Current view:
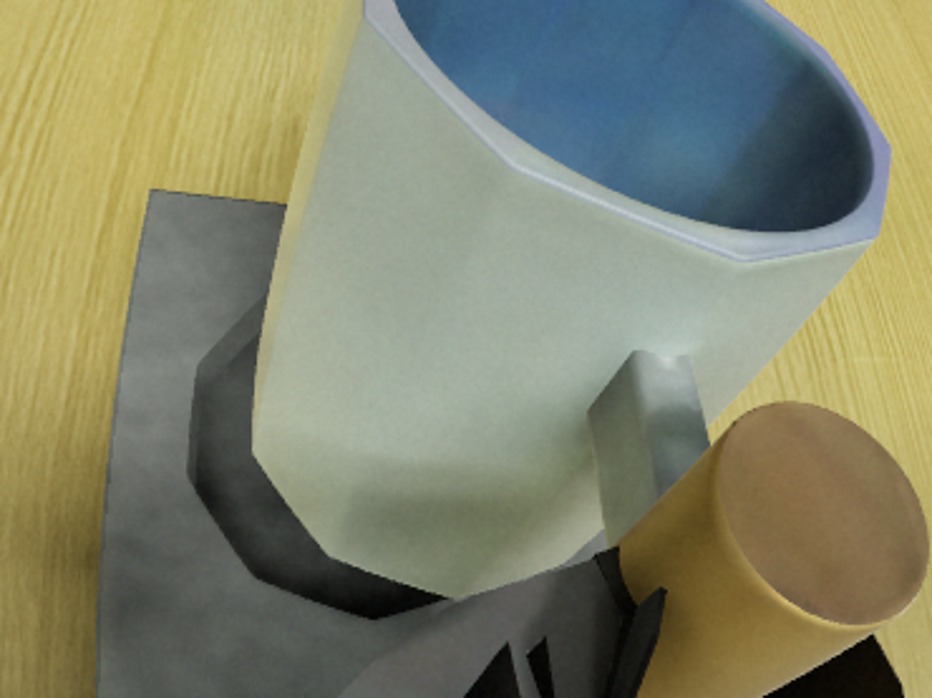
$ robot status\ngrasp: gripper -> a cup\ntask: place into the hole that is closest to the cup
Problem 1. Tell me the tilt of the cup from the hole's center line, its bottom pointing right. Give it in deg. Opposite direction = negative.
-1

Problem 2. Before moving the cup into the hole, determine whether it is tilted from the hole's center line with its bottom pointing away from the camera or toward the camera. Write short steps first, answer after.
If it were straight, the cup would be seen about 20° from end-on
It's seen about 35° from end-on
Its tail end leans 35 - 20 = 15° away from the camera, so its bottom points toward the camera
Answer: Toward

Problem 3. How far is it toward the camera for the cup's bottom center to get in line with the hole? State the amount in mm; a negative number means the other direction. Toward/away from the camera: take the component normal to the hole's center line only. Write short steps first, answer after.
Bottom at (434, 423), hole at (369, 434)
Gap along the axis ≈ 14.5 mm
Pushed straight in, it lands at (424, 441)
Its miss has a component of 15.3 px away from the camera
Scale that way ≈ 4.01 px/mm
Offset = 15.3 / 4.01 = 3.8 mm
Answer: 3.8
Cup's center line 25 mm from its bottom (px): (469, 359)
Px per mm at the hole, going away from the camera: 4.0
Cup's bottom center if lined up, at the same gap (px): (376, 415)
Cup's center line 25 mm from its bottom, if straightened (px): (455, 384)
